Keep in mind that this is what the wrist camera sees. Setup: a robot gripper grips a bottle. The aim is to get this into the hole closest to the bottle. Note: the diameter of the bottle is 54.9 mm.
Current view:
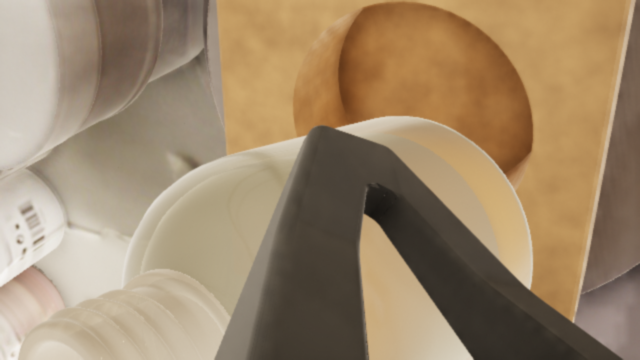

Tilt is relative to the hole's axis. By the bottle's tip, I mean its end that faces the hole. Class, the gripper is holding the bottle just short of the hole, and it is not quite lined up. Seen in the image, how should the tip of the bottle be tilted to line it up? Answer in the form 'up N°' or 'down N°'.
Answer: up 10°
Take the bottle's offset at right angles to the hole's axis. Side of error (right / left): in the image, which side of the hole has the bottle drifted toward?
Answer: Right
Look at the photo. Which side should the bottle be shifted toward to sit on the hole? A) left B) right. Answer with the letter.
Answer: A
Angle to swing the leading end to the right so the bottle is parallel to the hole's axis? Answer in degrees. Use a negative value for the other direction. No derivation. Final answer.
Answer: -14
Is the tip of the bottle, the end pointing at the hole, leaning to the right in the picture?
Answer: Yes
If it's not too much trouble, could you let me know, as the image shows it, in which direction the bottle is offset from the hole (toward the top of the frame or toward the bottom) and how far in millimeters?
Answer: Toward the bottom of the frame, 18.7 mm
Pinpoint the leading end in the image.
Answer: [416, 239]
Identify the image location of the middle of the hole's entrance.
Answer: [405, 126]
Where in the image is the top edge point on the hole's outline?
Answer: [412, 1]
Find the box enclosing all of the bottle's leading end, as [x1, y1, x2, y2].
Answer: [319, 118, 535, 357]
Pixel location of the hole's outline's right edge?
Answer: [532, 147]
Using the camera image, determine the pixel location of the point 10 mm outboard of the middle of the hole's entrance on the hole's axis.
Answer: [390, 142]
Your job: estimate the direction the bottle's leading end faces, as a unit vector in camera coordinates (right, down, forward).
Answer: [0.61, -0.20, 0.77]
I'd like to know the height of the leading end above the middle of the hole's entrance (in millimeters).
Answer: 16.3 mm
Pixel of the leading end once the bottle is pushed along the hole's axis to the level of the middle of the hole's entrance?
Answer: [437, 206]
